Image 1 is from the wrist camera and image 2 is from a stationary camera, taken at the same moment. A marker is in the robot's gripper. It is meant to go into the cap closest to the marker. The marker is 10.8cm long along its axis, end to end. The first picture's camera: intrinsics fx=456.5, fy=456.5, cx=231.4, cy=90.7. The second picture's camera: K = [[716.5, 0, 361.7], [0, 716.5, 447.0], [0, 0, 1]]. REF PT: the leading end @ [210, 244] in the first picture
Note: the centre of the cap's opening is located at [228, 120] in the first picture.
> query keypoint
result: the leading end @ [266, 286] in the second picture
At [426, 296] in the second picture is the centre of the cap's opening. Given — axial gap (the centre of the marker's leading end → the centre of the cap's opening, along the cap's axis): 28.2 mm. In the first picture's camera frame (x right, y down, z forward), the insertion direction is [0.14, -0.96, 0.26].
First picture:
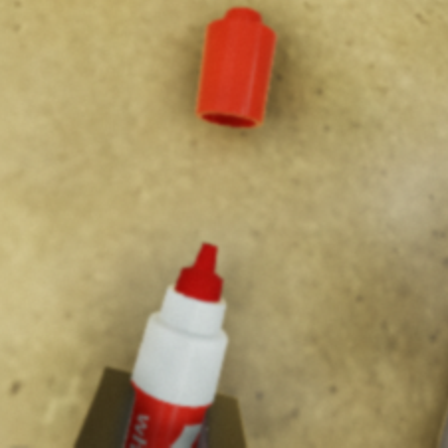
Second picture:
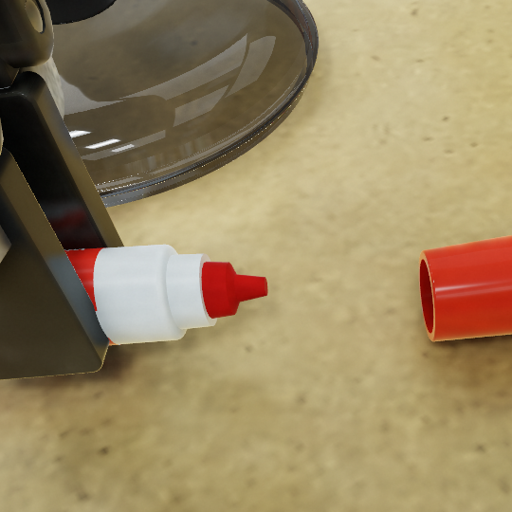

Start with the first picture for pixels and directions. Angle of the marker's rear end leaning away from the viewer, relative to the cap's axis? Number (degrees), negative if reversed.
1

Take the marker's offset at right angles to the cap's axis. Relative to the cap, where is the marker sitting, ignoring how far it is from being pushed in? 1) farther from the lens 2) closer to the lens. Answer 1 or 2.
2

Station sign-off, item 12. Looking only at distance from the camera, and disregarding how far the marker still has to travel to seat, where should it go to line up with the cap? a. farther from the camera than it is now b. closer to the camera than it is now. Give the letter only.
a

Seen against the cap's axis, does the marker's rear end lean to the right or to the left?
left
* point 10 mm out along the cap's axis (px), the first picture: [222, 161]
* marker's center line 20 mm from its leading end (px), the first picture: [183, 346]
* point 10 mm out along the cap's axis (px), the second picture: [372, 303]
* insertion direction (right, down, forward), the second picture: [0.99, -0.14, 0.04]
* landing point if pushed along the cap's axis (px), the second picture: [426, 265]
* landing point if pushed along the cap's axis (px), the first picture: [229, 114]

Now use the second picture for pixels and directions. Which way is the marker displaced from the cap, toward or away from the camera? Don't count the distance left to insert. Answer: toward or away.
toward

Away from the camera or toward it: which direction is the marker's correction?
Away from the camera.
